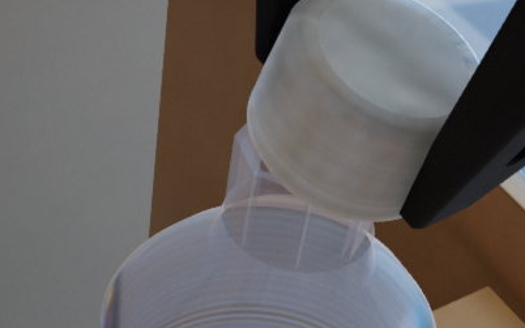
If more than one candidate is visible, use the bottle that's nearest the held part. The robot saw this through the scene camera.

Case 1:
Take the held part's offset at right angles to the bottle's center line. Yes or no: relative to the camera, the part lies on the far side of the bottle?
No
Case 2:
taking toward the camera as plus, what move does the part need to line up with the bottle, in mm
-9.4 mm
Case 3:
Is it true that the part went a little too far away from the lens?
No
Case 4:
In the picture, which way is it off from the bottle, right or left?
right
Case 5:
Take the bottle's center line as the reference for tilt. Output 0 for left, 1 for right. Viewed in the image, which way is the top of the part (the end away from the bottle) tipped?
1
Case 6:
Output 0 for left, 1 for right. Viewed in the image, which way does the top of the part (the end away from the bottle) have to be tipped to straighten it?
0
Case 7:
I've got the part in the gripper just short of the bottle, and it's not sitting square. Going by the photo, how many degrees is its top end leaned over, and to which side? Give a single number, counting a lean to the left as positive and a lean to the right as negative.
-12°
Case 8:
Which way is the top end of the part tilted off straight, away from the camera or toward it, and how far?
Toward the camera, 9 degrees
